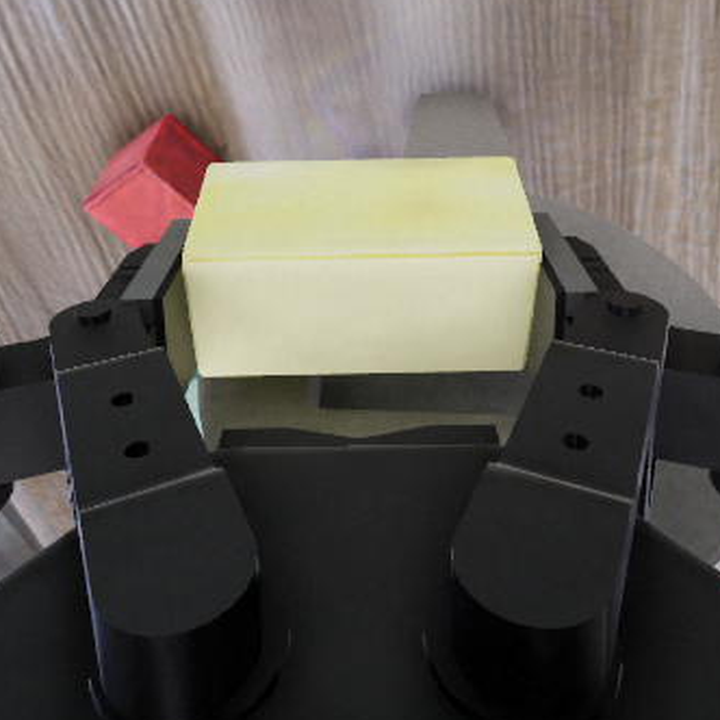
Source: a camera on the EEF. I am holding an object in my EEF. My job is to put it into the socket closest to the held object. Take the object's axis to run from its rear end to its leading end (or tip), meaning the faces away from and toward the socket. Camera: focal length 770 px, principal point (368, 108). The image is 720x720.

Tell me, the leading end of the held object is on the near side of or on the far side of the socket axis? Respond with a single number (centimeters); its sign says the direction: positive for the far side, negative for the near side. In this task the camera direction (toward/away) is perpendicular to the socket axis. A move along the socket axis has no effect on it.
-0.21

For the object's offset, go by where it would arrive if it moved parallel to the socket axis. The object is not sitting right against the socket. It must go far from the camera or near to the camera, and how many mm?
Far from the camera, by 2.1 mm.

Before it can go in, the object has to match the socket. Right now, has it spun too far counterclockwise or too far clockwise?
counterclockwise

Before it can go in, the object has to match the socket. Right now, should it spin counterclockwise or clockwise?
clockwise

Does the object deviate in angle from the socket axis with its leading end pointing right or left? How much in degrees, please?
0 degrees
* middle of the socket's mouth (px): (471, 343)
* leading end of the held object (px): (361, 320)
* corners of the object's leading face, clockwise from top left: (222, 273), (499, 267), (524, 375), (198, 381)
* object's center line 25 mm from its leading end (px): (358, 220)
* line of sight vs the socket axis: 42 degrees
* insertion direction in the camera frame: [0.02, 0.86, 0.51]
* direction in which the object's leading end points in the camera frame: [0.02, 0.87, 0.50]
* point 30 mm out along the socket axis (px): (479, 229)
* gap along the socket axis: 0.79 cm
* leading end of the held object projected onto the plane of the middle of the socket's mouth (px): (362, 347)
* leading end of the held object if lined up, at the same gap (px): (473, 316)
